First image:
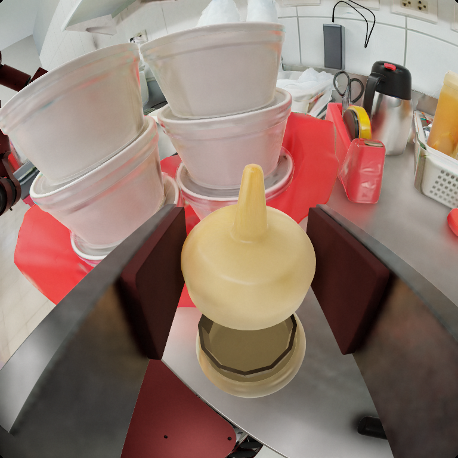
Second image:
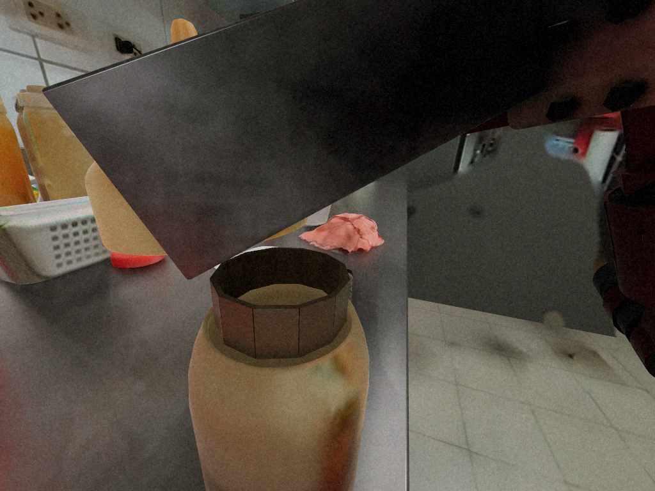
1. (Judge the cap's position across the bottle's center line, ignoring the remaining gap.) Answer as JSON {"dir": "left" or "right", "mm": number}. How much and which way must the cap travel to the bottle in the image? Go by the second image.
{"dir": "right", "mm": 14.9}
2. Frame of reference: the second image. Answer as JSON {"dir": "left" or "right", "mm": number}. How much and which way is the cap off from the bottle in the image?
{"dir": "left", "mm": 14.9}
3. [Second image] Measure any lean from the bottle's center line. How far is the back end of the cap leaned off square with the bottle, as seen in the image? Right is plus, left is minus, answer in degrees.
-5°
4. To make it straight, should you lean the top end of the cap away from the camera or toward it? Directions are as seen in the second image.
toward
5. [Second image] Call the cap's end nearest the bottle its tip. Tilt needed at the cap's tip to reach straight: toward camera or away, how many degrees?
Away, 6°
